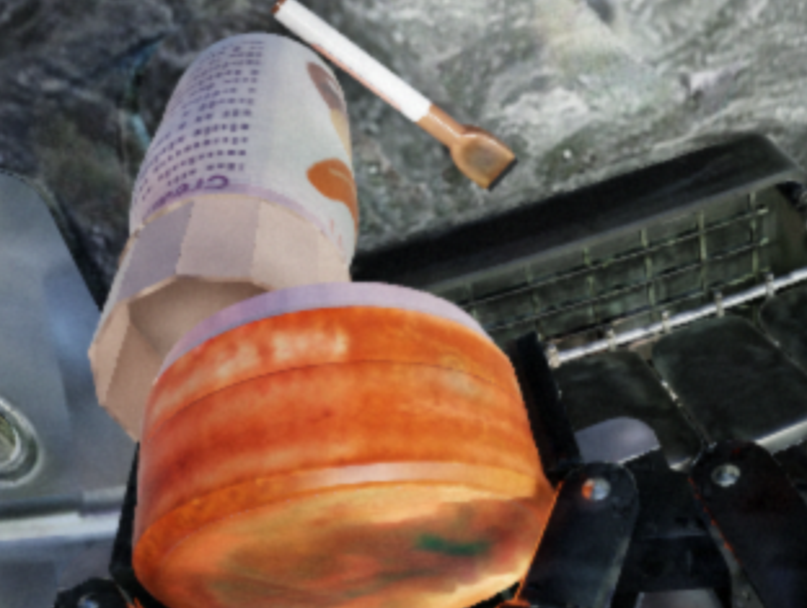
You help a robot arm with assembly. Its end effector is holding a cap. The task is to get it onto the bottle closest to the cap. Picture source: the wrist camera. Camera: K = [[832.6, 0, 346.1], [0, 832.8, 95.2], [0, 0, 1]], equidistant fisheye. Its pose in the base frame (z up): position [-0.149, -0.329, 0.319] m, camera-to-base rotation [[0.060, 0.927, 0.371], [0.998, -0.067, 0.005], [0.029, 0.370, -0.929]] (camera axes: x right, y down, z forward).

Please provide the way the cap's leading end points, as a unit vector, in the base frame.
[-0.24, -0.08, -0.97]

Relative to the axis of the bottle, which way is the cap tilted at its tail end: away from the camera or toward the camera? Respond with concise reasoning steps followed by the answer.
If it were straight, the cap would be seen about 42° from end-on
It's seen about 56° from end-on
Its tail end leans 56 - 42 = 14° away from the camera, so its leading end points toward the camera
So: Away

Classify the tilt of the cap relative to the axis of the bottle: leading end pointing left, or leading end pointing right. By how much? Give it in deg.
7° left

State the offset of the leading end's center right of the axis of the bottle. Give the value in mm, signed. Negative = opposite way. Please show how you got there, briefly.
Leading end at [328, 394], bottle at [220, 383]
Gap along the axis ≈ 29.5 mm
Pushed straight on, it lands at [326, 305]
Its miss has a component of 99.8 px right
Scale that way ≈ 4.36 px/mm
Offset = 99.8 / 4.36 = 22.9 mm
So: 22.9

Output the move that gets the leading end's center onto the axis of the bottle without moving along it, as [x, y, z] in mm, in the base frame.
[21.7, -26.8, 0.0]

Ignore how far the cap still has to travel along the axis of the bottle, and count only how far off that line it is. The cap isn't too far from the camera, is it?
No, it isn't.

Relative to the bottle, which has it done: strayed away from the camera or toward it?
toward

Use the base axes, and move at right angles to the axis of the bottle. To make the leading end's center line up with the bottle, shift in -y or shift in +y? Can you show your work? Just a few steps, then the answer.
Move right ≈ -22.9 mm, along [0.16, 0.99, 0.00]
Move away from the camera ≈ 25.8 mm, along [0.99, -0.16, 0.00]
y: -22.9 × 0.99 + 25.8 × -0.16 = -26.8 mm
So: -y

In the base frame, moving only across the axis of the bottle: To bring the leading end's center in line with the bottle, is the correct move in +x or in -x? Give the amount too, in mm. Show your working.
Move right ≈ -22.9 mm, along [0.16, 0.99, 0.00]
Move away from the camera ≈ 25.8 mm, along [0.99, -0.16, 0.00]
x: -22.9 × 0.16 + 25.8 × 0.99 = 21.9 mm
So: 21.9 mm +x
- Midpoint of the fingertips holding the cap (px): [344, 403]
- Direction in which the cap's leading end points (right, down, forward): [-0.12, -0.58, 0.81]
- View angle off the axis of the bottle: 42°
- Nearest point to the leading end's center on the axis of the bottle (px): [208, 473]
